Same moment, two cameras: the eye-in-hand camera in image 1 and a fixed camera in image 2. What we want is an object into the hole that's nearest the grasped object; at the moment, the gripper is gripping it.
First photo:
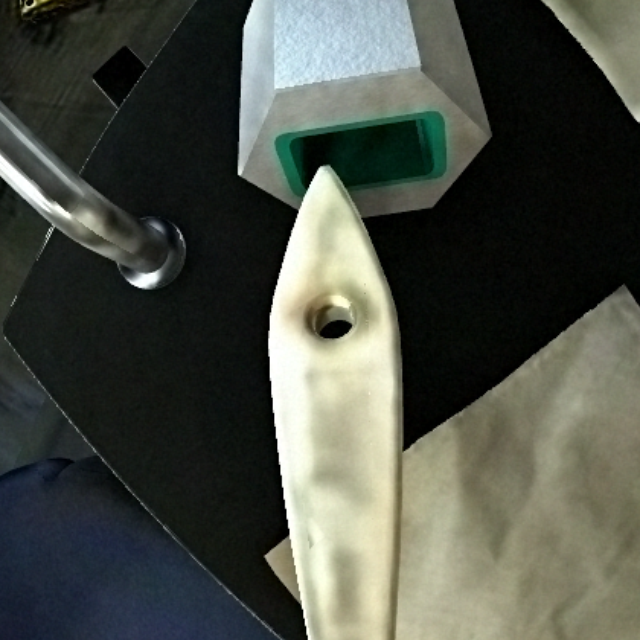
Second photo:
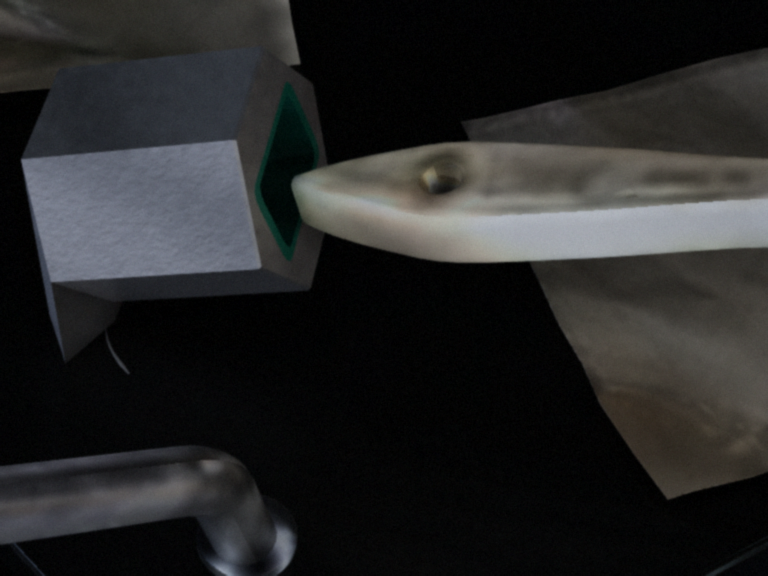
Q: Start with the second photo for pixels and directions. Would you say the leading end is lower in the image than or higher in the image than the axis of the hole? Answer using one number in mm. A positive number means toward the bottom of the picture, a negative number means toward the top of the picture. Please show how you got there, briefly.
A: Leading end at [297, 200], hole at [288, 171]
Gap along the axis ≈ 3.2 mm
Pushed straight in, it lands at [282, 201]
Its miss has a component of 30.1 px toward the bottom of the picture
Scale that way ≈ 5.23 px/mm
Offset = 30.1 / 5.23 = 5.8 mm
Answer: 5.8
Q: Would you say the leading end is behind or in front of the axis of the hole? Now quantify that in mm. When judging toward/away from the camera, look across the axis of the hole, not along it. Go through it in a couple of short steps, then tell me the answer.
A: The second photo: leading end at [297, 200], hole at [288, 171]
The first photo: leading end at [328, 179], hole at [364, 157]
Let g be the gap along the axis, d the offset away from the second photo's camera, and s the offset downward in the second photo
s ≈ 5.8 mm
In the second photo it looks 1.2 mm out along the axis: 0.93 g + 0.38 d = 1.2
In the first photo it looks -7.2 mm across the axis (right is positive): 0.74 d - 0.67 s = -7.2
Solving: g = 3.1 mm, d = -4.5 mm
Answer: in front, 4.5 mm
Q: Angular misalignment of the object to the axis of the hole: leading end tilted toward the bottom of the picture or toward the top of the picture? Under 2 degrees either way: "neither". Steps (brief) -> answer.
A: Leading end at [297, 200]
50 mm back along its center line: [558, 200]
If it were straight, that would be at [555, 180]
The difference has a component of 20.5 px toward the bottom of the picture
At about 5.55 px/mm, that's 20.5 / 5.55 = 3.7 mm
Its back end leans asin(3.7 / 50) = 4° that way, so its leading end points toward the top of the picture
Answer: up
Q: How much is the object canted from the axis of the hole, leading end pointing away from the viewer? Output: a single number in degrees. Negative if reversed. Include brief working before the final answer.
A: If it were straight, the object would be seen about 68° from end-on
It's seen about 71° from end-on
Its back end leans 71 - 68 = 3° away from the viewer, so its leading end points toward the viewer
Answer: -3
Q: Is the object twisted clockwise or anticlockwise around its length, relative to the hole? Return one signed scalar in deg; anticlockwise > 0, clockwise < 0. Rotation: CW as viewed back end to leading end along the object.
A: -3
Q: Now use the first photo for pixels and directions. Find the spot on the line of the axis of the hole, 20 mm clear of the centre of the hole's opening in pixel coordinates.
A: [374, 249]
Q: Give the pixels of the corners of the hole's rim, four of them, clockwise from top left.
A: [286, 139], [430, 117], [434, 173], [305, 193]
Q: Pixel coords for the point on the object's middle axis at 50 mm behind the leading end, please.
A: [344, 450]
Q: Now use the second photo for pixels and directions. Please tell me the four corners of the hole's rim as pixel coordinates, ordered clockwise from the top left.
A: [287, 90], [316, 153], [289, 252], [258, 190]
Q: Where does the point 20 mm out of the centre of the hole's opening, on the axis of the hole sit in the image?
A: [386, 162]
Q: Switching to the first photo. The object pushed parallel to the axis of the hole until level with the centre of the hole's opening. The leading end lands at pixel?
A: [327, 165]
